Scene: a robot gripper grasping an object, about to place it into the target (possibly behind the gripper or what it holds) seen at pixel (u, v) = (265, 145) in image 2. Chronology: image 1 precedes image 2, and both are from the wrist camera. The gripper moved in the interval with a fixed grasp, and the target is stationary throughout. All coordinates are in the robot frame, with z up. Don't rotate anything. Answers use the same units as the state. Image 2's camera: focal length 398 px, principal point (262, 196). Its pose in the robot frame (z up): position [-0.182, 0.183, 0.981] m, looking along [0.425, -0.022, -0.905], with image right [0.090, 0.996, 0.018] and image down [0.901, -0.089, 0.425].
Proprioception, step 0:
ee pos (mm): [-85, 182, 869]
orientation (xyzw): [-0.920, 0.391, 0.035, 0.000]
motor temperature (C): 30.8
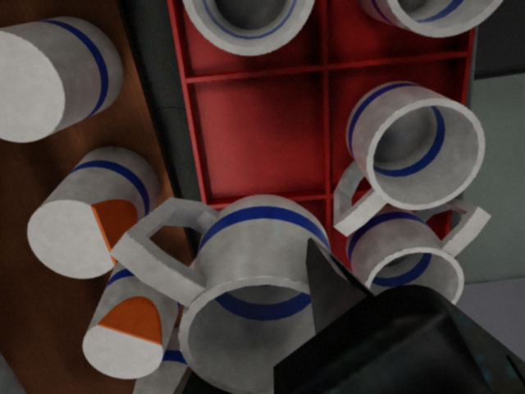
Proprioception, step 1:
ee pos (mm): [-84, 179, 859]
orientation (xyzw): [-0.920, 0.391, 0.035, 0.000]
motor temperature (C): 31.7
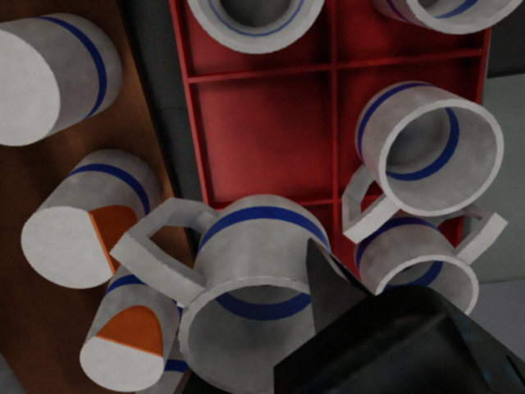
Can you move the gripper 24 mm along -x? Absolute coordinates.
[-108, 179, 859]
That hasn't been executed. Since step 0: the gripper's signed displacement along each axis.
[1, -3, -10]
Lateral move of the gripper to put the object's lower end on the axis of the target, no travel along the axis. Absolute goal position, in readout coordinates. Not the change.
[-109, 183, 859]
